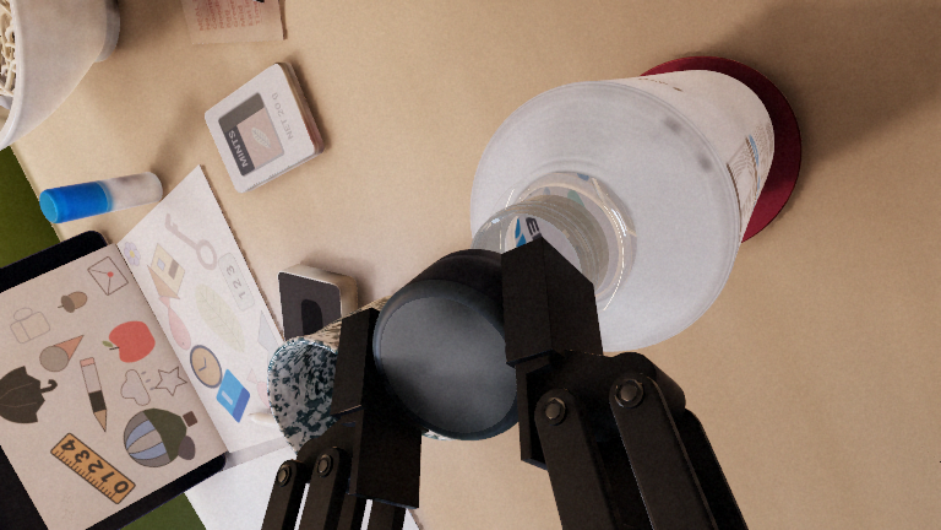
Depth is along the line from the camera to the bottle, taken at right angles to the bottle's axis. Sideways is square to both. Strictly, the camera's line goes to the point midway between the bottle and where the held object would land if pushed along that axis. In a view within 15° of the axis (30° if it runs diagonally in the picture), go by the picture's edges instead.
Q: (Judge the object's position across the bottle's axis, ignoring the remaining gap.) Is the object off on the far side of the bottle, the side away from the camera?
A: Yes

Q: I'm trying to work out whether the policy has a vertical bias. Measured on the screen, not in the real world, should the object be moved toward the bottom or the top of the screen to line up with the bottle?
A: Top

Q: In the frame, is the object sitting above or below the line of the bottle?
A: Below

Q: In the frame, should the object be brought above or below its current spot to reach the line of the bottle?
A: Above

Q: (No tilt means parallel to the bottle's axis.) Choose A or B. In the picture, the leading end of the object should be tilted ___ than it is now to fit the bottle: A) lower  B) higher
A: A

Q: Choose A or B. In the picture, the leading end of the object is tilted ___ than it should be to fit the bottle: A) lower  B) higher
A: B

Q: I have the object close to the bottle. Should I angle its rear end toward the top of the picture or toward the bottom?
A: Top

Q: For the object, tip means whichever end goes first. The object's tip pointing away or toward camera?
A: away

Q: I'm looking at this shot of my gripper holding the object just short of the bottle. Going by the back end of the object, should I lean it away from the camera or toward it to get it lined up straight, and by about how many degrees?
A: Away from the camera, 3°

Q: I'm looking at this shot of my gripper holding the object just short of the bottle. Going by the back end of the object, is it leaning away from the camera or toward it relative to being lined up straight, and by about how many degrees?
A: Toward the camera, 3°
